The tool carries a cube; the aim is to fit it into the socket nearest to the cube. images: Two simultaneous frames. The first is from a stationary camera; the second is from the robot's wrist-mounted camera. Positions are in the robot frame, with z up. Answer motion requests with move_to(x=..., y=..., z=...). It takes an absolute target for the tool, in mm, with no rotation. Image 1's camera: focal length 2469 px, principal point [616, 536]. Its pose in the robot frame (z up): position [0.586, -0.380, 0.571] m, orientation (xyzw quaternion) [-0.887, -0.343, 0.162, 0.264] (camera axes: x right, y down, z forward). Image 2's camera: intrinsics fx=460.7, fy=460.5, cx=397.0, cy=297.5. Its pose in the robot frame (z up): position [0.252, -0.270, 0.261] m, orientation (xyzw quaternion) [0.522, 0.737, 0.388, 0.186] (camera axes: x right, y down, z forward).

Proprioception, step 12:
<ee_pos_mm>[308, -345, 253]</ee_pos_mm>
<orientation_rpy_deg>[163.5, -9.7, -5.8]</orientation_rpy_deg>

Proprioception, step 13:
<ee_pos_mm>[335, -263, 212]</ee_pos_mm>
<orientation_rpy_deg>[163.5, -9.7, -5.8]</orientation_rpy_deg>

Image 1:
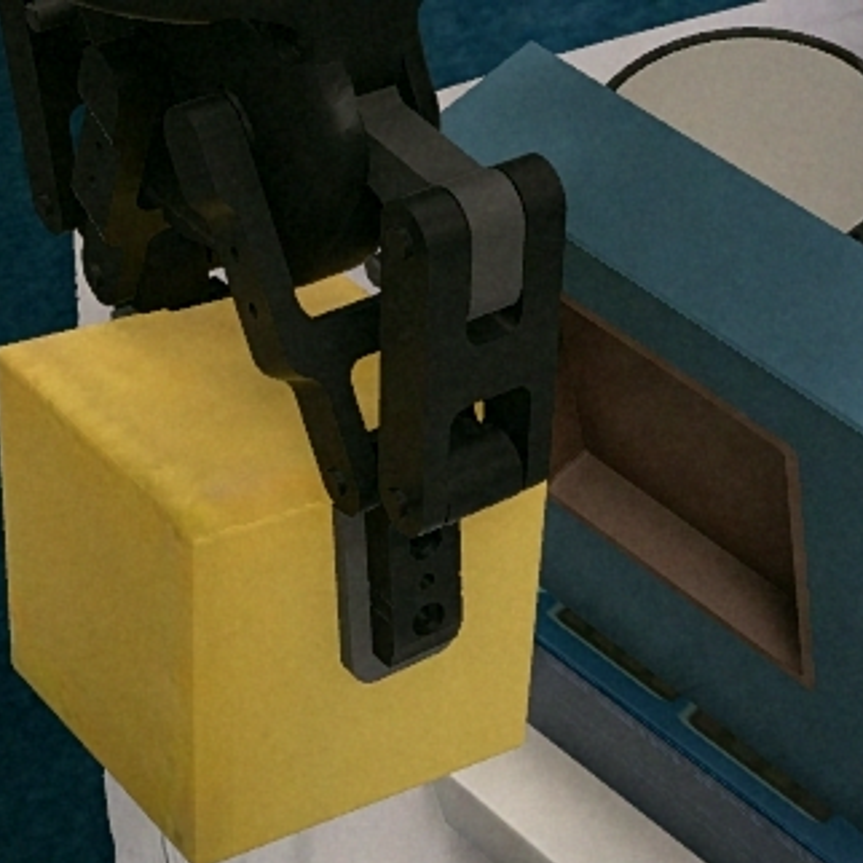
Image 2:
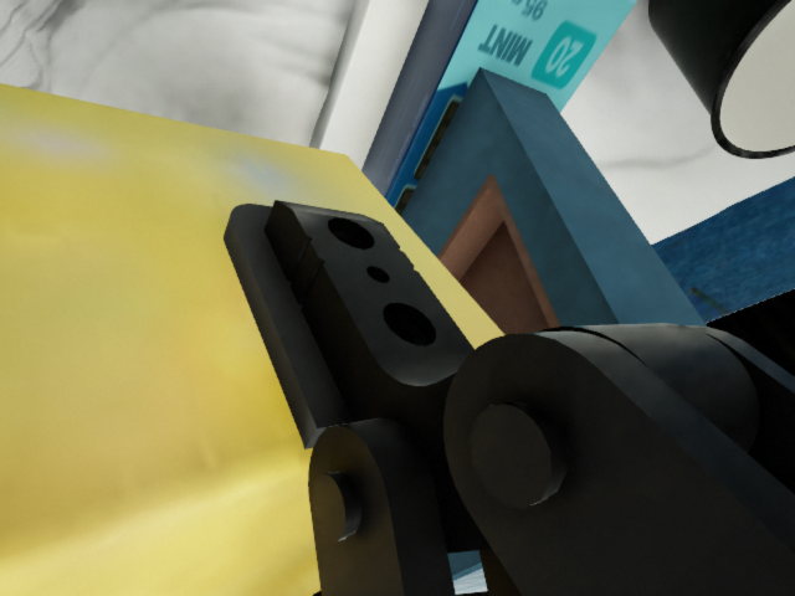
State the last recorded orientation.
[163.5, -9.7, -5.8]
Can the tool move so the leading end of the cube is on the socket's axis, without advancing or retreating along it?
move_to(x=351, y=-263, z=193)
